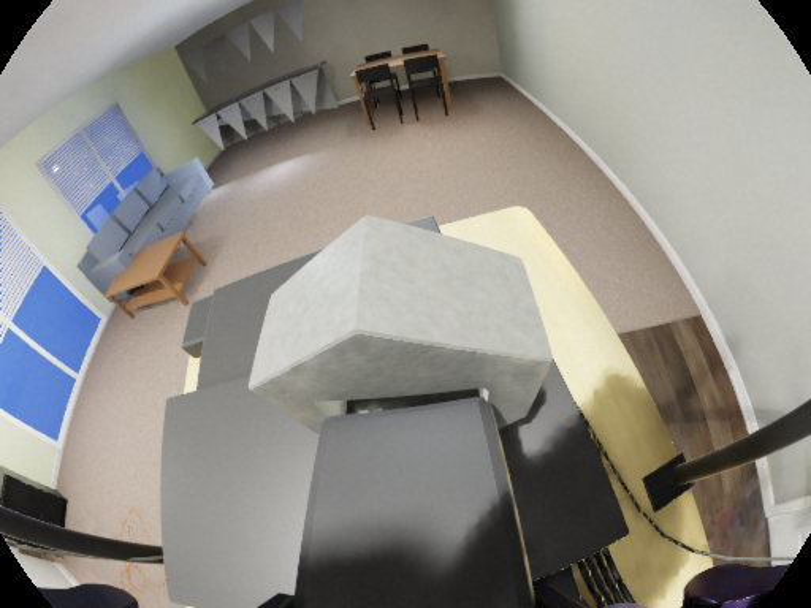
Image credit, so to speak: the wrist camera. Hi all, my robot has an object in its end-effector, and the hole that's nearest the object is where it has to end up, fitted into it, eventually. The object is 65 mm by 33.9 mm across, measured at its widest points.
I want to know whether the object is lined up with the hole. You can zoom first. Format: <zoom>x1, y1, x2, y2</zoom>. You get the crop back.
<zoom>250, 278, 580, 608</zoom>
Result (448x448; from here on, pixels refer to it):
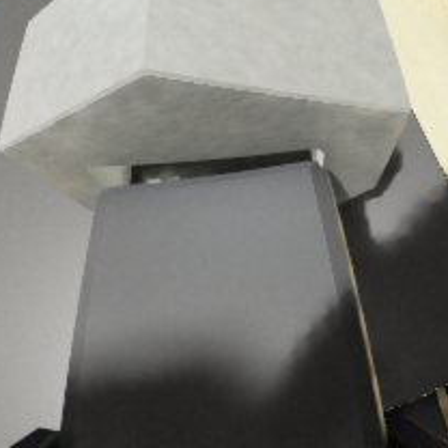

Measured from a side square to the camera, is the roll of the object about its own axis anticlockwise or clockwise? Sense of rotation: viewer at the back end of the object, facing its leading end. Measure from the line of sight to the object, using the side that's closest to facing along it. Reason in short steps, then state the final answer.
Across its leading end, its midline runs from [117, 213] to [320, 187]
Square to the camera, that would run from [113, 204] to [319, 197]
So it's rolled about 9° anticlockwise
Answer: Anticlockwise

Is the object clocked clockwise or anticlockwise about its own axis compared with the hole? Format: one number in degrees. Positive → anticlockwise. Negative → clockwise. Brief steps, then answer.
Across its leading end, its midline runs from [117, 213] to [320, 187]
Matched to the hole, that would run from [118, 213] to [320, 187]
So it's rolled about 0°
Answer: 0

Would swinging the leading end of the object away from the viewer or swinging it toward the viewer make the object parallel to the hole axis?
Toward
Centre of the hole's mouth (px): [210, 181]
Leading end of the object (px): [216, 203]
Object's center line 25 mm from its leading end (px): [219, 278]
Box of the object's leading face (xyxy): [99, 154, 320, 238]
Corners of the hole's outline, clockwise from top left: [82, 167], [324, 146], [320, 186], [126, 201]
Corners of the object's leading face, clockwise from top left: [99, 183], [319, 154], [320, 215], [133, 238]
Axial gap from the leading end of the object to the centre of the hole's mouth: 6.7 mm
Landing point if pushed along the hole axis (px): [215, 182]
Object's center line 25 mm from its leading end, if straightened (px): [218, 286]
